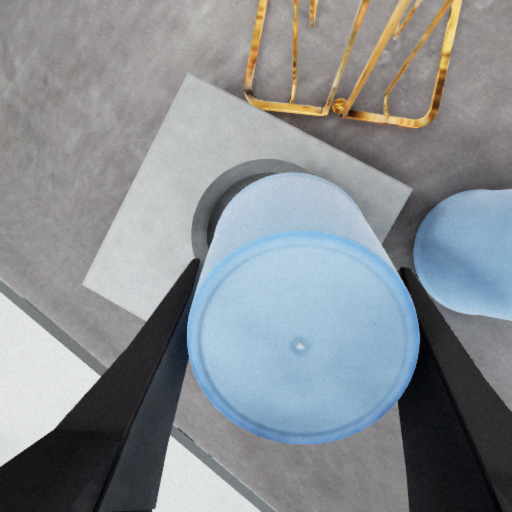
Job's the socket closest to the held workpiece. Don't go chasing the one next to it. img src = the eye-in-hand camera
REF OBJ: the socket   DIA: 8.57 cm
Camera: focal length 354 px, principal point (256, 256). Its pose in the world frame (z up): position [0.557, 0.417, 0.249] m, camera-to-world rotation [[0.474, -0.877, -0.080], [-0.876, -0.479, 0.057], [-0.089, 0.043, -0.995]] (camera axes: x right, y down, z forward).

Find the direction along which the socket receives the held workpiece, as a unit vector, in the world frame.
[0.00, 0.00, -1.00]
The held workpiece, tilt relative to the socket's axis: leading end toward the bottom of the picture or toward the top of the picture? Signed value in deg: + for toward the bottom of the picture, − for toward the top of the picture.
-10
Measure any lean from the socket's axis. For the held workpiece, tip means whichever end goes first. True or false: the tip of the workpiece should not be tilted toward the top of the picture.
True
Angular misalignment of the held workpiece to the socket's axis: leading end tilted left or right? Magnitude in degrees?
Left, 1 deg
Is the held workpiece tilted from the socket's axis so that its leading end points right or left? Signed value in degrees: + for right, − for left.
-1
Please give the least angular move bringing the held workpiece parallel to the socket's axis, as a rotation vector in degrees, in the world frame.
[-6, 8, 0]
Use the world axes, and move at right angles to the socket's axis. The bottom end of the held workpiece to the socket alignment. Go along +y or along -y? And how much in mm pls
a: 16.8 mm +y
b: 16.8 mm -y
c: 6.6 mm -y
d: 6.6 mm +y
a
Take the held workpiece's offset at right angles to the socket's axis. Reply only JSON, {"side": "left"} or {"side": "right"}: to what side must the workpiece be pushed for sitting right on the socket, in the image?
{"side": "left"}
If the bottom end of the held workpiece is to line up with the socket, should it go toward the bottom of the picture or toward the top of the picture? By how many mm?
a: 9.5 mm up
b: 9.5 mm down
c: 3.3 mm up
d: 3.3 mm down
a
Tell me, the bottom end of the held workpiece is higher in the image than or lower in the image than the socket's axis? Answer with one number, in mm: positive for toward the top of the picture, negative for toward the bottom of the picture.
-9.5
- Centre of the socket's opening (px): (265, 235)
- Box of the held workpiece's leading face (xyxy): [213, 172, 370, 325]
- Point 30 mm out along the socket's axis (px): (261, 234)
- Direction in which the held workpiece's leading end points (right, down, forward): [0.07, -0.22, 0.97]
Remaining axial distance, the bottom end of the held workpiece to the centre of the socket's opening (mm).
Unclear when looking along the axis: probably 7 to 28 mm. A side view would settle it.
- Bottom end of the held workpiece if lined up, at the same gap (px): (264, 235)
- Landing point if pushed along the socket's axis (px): (290, 252)
